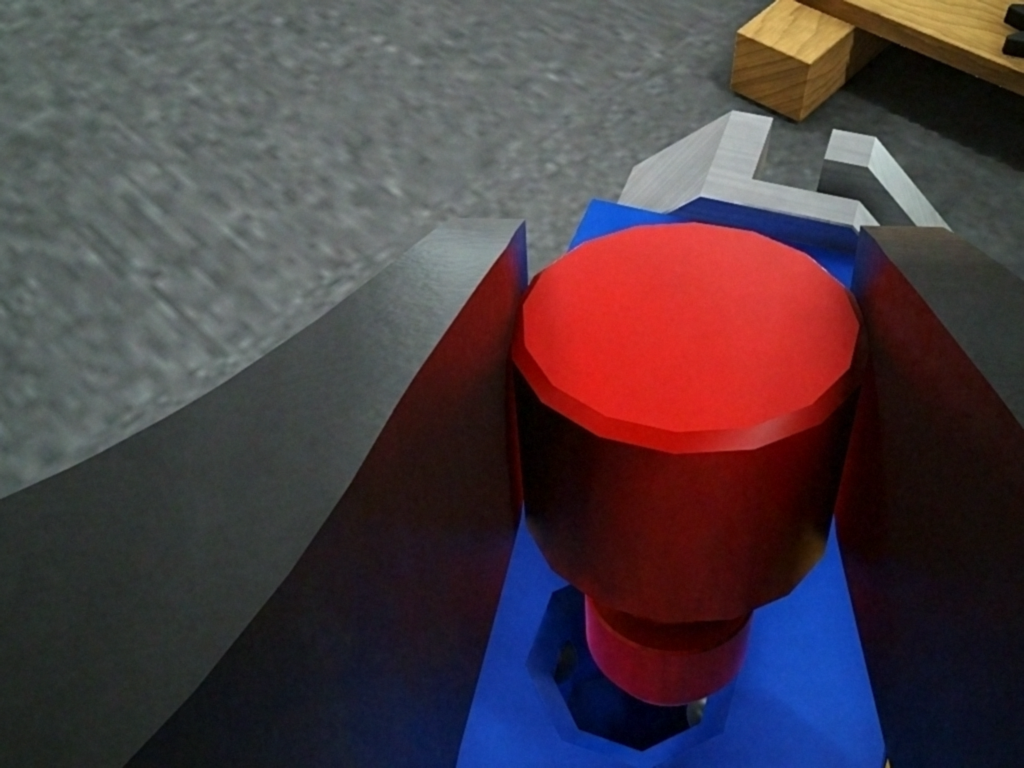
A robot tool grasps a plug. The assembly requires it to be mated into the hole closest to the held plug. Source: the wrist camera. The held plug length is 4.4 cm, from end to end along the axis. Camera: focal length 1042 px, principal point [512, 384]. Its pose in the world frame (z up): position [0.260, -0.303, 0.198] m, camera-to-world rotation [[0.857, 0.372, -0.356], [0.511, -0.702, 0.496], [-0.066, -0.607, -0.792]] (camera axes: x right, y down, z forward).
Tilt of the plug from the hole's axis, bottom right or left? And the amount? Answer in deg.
2° right

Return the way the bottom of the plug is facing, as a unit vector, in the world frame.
[0.09, -0.15, -0.98]

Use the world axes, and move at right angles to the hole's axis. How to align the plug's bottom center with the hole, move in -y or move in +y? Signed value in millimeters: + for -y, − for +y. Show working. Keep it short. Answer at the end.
Move right ≈ -3.1 mm, along [0.93, 0.36, 0.00]
Move away from the camera ≈ 2.0 mm, along [-0.36, 0.93, 0.00]
y: -3.1 × 0.36 + 2.0 × 0.93 = 0.7 mm
Final answer: -0.7

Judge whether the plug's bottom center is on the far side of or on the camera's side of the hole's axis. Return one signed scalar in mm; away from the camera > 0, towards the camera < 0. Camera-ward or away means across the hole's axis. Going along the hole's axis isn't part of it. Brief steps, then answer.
Bottom at [665, 653], hole at [634, 659]
Gap along the axis ≈ 7.3 mm
Pushed straight in, it lands at [661, 680]
Its miss has a component of 17.4 px towards the camera
Scale that way ≈ 8.83 px/mm
Offset = 17.4 / 8.83 = 2.0 mm
Final answer: -2.0

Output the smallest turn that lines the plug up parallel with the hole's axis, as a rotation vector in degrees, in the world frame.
[9, 5, 0]

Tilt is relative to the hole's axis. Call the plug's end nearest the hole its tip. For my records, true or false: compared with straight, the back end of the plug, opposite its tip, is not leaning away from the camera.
False

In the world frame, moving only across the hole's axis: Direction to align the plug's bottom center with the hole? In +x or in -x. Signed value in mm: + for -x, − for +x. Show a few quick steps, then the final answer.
Move right ≈ -3.1 mm, along [0.93, 0.36, 0.00]
Move away from the camera ≈ 2.0 mm, along [-0.36, 0.93, 0.00]
x: -3.1 × 0.93 + 2.0 × -0.36 = -3.6 mm
Final answer: 3.6
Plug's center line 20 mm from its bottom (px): [673, 526]
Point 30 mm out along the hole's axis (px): [644, 520]
